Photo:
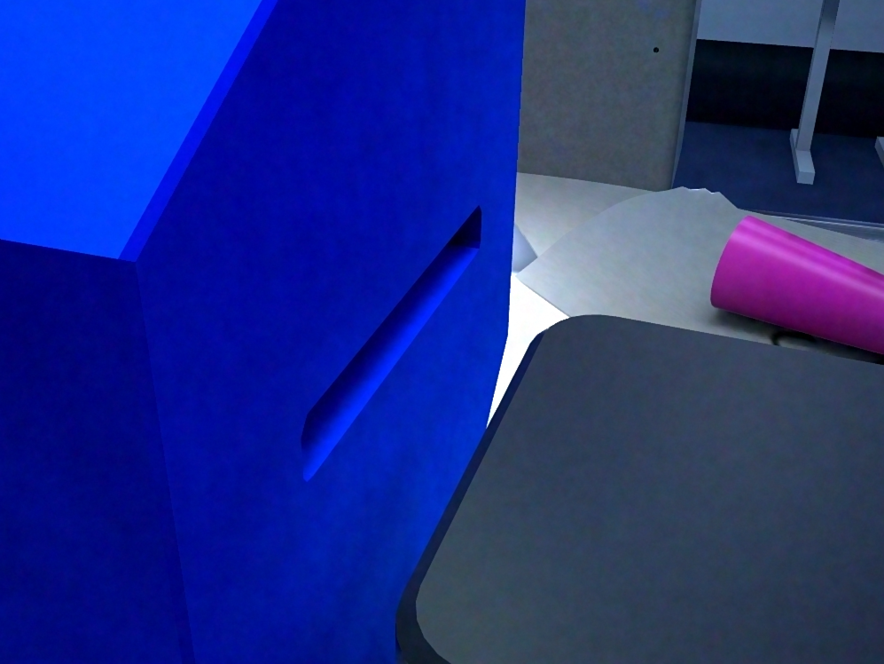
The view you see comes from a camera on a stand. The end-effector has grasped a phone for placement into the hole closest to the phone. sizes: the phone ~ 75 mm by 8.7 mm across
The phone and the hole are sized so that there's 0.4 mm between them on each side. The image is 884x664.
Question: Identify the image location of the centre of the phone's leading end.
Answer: (476, 461)
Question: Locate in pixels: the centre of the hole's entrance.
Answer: (410, 315)
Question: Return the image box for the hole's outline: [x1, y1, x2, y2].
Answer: [300, 208, 480, 481]
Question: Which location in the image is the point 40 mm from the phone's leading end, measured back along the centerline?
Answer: (807, 537)
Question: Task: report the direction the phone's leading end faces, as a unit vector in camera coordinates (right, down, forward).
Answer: [-0.95, -0.18, 0.25]
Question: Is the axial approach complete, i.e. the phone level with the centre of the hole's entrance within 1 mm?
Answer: no
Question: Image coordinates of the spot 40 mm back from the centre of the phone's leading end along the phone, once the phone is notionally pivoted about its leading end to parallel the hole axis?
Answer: (809, 530)
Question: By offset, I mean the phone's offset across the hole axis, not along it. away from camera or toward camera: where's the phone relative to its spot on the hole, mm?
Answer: toward camera, 20.4 mm
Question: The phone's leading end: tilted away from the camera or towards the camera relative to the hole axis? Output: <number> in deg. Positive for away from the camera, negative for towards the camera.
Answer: 0
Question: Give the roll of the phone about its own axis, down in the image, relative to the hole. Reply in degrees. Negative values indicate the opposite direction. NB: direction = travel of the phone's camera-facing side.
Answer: 1
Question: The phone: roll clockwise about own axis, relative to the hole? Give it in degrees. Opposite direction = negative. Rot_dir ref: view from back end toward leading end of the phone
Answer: -1
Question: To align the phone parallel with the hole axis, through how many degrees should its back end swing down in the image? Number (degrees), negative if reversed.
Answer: -1
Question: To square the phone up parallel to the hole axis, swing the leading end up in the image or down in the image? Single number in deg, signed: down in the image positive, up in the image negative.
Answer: 1
